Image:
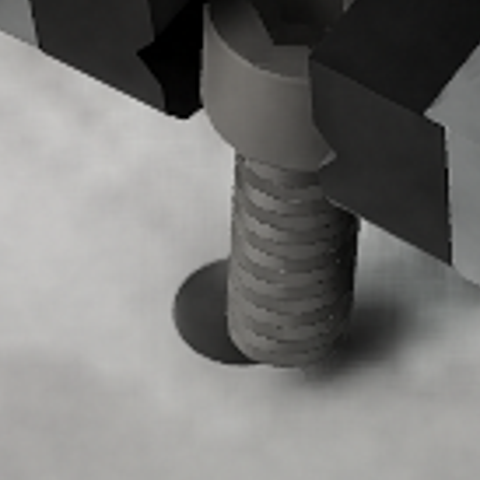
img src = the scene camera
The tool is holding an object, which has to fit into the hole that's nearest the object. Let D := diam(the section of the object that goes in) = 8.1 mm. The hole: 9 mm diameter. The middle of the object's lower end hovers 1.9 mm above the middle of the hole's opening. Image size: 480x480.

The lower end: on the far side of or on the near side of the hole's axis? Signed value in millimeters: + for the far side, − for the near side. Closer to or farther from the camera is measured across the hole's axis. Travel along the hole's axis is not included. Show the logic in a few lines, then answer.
Lower end at (288, 322), hole at (243, 309)
Gap along the axis ≈ 1.9 mm
Pushed straight in, it lands at (288, 339)
Its miss has a component of 30.5 px to the near side
Scale that way ≈ 11.99 px/mm
Offset = 30.5 / 11.99 = 2.5 mm
Answer: -2.5

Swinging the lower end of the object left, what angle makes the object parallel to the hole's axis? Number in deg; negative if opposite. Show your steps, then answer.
Lower end at (288, 322)
20 mm back along its center line: (304, 105)
If it were straight, that would be at (289, 125)
The difference has a component of 15.5 px right
At about 16.29 px/mm, that's 15.5 / 16.29 = 1.0 mm
Its top leans asin(1.0 / 20) = 3° that way, so its lower end points left
Answer: -3

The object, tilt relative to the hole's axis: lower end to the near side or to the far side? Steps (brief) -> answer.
If it were straight, the object would be seen about 37° from end-on
It's seen about 42° from end-on
Its top leans 42 - 37 = 5° to the far side, so its lower end points to the near side
Answer: near side

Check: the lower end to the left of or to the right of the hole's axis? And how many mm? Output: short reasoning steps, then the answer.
Lower end at (288, 322), hole at (243, 309)
Gap along the axis ≈ 1.9 mm
Pushed straight in, it lands at (288, 339)
Its miss has a component of 44.7 px right
Scale that way ≈ 15.15 px/mm
Offset = 44.7 / 15.15 = 3.0 mm
Answer: right, 3.0 mm

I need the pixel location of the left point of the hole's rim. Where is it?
(174, 309)

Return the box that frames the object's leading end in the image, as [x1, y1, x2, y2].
[226, 276, 350, 368]

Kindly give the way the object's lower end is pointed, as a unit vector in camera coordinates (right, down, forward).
[-0.12, 0.67, 0.73]

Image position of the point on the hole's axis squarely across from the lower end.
(243, 291)

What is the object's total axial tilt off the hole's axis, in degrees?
6 deg
